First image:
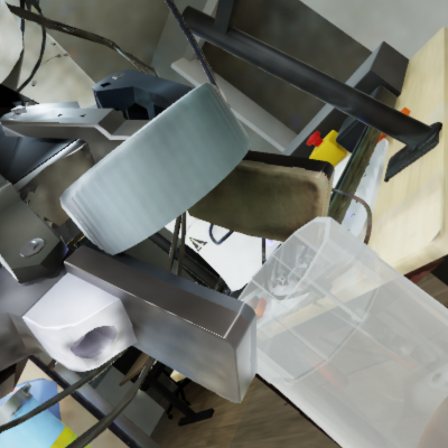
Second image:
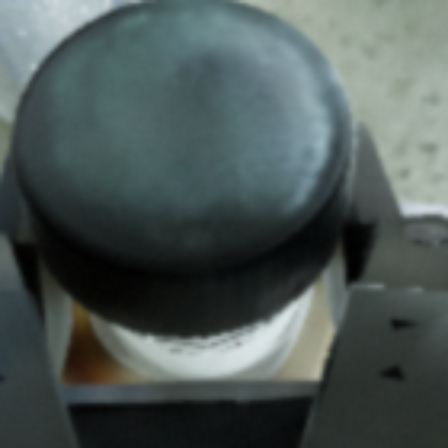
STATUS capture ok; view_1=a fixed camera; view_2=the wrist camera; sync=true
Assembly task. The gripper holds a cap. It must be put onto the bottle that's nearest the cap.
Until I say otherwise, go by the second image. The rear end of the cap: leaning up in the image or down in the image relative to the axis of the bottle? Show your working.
Leading end at [185, 193]
10 mm back along its center line: [182, 149]
If it were straight, that would be at [184, 177]
The difference has a component of 30.0 px up in the image
At about 8.15 px/mm, that's 30.0 / 8.15 = 3.7 mm
Its rear end leans asin(3.7 / 10) = 22° that way, so its leading end points down in the image
So: up

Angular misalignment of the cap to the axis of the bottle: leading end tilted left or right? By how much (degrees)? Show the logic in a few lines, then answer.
Leading end at [185, 193]
10 mm back along its center line: [182, 149]
If it were straight, that would be at [184, 177]
The difference has a component of 1.4 px left
At about 8.38 px/mm, that's 1.4 / 8.38 = 0.2 mm
Its rear end leans asin(0.2 / 10) = 1° that way, so its leading end points right
So: right, 1 degree

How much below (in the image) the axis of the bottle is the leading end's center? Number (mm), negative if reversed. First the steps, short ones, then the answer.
Leading end at [185, 193], bottle at [194, 230]
Gap along the axis ≈ 28.3 mm
Pushed straight on, it lands at [189, 229]
Its miss has a component of 1.2 px up in the image
Scale that way ≈ 6.56 px/mm
Offset = 1.2 / 6.56 = 0.2 mm
So: -0.2
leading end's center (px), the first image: [173, 196]
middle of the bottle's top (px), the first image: [272, 278]
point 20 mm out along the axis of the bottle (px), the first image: [200, 221]
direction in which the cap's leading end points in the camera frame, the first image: [0.60, 0.77, 0.22]
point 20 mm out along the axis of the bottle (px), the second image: [192, 206]
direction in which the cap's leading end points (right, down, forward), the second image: [0.13, 0.52, 0.85]
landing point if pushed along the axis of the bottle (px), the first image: [273, 276]
